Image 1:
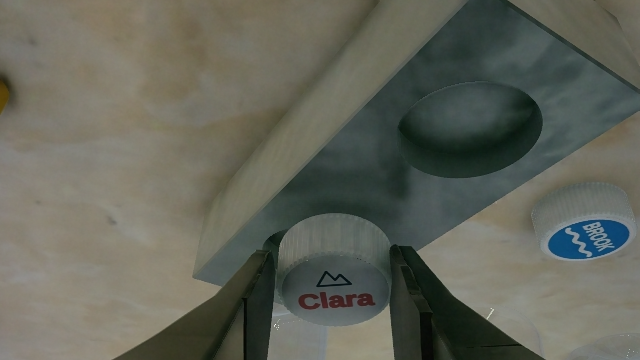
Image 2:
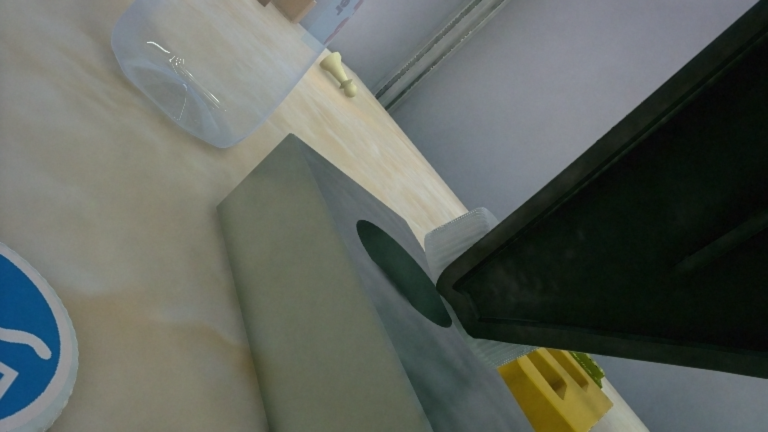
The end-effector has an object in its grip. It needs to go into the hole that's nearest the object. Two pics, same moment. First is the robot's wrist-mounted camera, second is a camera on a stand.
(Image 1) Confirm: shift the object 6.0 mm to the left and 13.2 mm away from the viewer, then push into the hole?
No. Tilt the object's back end 14° away from the viewer, pivoting on its leading end. Then make that move, and guide it straight in.
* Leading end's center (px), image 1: [335, 255]
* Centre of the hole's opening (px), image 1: [314, 254]
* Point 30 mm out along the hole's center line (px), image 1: [308, 352]
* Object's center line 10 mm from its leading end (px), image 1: [335, 283]
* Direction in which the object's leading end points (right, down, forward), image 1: [0.02, -0.62, 0.78]
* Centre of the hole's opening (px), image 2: [405, 271]
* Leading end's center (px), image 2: [462, 298]
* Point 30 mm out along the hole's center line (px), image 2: [507, 182]
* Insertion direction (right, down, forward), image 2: [-0.72, 0.66, 0.21]
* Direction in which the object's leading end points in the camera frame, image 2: [-0.84, 0.46, 0.28]
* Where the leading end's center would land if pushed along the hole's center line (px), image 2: [435, 321]
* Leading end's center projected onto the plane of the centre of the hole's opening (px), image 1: [335, 231]
